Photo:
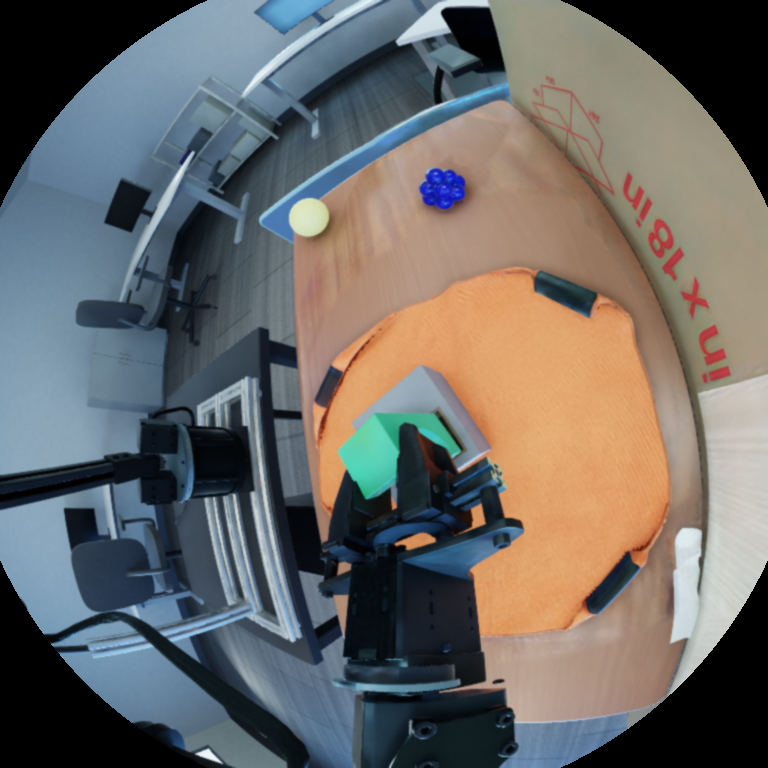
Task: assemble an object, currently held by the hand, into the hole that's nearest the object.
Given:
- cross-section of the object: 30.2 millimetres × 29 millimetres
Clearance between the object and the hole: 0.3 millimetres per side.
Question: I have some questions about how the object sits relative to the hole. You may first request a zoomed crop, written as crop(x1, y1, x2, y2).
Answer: crop(340, 390, 480, 530)
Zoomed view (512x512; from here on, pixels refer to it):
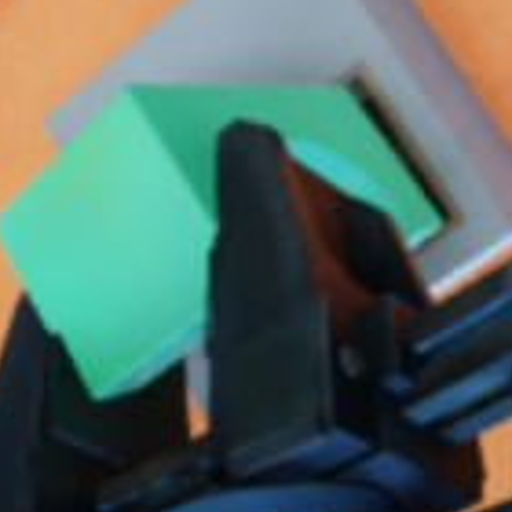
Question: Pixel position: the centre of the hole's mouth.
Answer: (335, 194)
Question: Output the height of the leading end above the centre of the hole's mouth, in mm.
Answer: 3.9 mm
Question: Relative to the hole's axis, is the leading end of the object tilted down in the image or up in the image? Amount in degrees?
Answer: up, 0.8 deg
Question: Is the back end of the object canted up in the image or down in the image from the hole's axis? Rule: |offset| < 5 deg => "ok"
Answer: ok
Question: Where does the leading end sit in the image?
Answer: (330, 207)
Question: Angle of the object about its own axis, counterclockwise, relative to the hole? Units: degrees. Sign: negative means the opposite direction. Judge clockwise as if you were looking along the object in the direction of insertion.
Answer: +3.8
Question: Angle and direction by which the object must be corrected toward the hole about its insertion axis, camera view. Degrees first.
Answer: 3.8° clockwise
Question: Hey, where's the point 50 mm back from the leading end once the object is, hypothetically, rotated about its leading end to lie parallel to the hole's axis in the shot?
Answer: (181, 231)
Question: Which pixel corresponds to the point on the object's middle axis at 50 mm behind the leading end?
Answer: (154, 241)
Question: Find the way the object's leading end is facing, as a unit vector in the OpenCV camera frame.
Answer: [0.59, 0.09, 0.80]
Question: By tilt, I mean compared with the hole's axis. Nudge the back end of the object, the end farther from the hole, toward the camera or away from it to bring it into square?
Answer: Toward the camera
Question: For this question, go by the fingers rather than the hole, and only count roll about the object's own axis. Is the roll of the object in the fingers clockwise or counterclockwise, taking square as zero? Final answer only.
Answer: counterclockwise
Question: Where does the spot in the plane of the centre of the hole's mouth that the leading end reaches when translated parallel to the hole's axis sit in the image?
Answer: (339, 205)
